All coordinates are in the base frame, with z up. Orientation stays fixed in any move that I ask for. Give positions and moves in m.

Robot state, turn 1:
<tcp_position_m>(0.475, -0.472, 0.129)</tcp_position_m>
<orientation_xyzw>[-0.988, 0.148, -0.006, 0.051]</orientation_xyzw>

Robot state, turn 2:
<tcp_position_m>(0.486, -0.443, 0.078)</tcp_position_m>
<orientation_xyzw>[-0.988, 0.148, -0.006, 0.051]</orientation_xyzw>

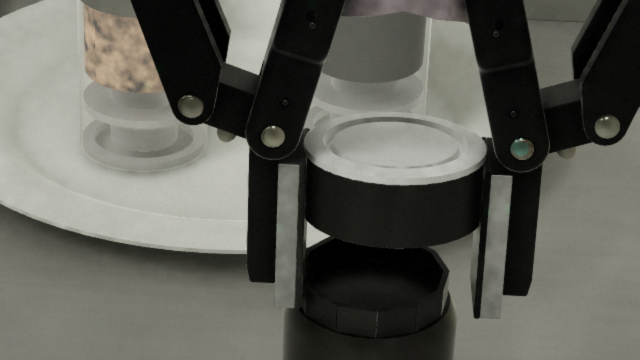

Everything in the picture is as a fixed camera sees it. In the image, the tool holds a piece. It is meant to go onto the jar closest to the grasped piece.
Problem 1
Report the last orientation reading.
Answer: [-0.988, 0.148, -0.006, 0.051]
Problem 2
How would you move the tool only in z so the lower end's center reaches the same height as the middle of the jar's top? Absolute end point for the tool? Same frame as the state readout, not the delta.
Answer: (0.486, -0.443, 0.062)
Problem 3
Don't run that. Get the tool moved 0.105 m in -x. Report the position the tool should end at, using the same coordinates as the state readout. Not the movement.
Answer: (0.381, -0.443, 0.078)
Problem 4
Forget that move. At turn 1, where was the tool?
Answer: (0.475, -0.472, 0.129)
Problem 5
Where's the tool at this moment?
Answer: (0.486, -0.443, 0.078)
